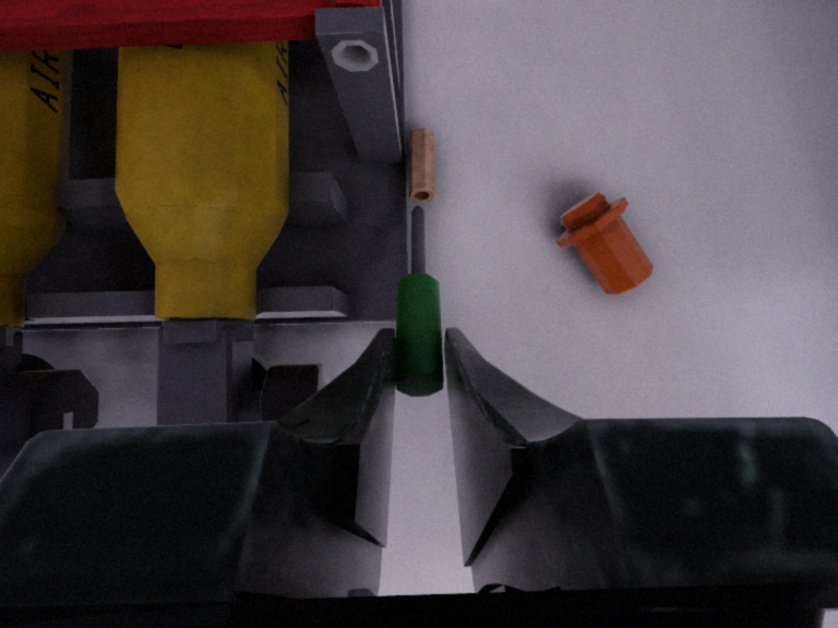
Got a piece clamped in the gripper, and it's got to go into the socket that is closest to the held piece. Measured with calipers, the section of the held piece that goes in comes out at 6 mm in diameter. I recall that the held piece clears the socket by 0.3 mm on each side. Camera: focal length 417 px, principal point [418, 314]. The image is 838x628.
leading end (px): [418, 207]
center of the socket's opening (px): [421, 195]
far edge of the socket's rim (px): [421, 199]
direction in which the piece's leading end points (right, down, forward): [-0.01, -0.79, 0.62]
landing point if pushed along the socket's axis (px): [418, 198]
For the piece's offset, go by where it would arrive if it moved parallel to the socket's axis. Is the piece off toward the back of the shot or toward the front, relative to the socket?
Toward the back
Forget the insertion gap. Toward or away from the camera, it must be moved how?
Toward the camera
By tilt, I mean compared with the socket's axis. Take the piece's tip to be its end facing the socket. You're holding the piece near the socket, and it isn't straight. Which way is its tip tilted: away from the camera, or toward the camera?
away
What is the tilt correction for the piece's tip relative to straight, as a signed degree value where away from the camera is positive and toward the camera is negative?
-21°
